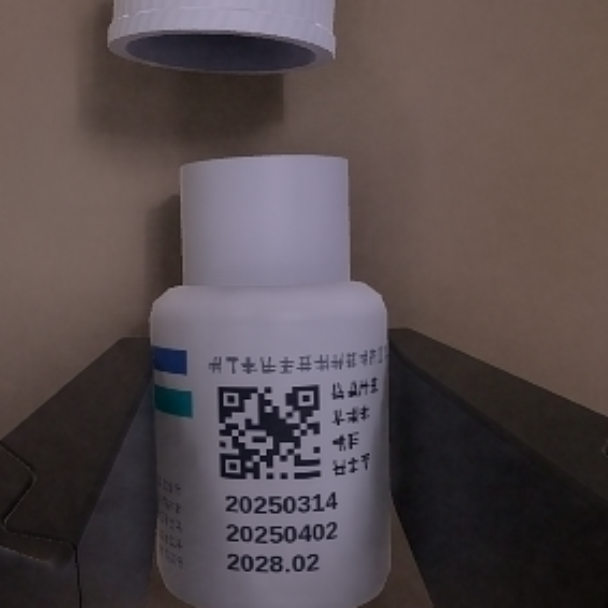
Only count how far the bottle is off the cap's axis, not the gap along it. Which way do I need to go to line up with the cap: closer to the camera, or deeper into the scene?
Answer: Closer to the camera.
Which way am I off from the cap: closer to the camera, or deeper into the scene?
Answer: Deeper into the scene.
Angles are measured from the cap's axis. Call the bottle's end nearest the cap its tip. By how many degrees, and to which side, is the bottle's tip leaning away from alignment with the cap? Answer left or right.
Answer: 5 degrees, left
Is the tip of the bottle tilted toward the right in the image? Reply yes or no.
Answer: no
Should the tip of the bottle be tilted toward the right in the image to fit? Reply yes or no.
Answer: yes
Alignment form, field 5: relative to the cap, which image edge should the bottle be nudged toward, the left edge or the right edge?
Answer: Left edge
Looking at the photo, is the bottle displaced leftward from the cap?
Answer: No
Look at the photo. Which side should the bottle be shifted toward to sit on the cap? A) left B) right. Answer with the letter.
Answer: A
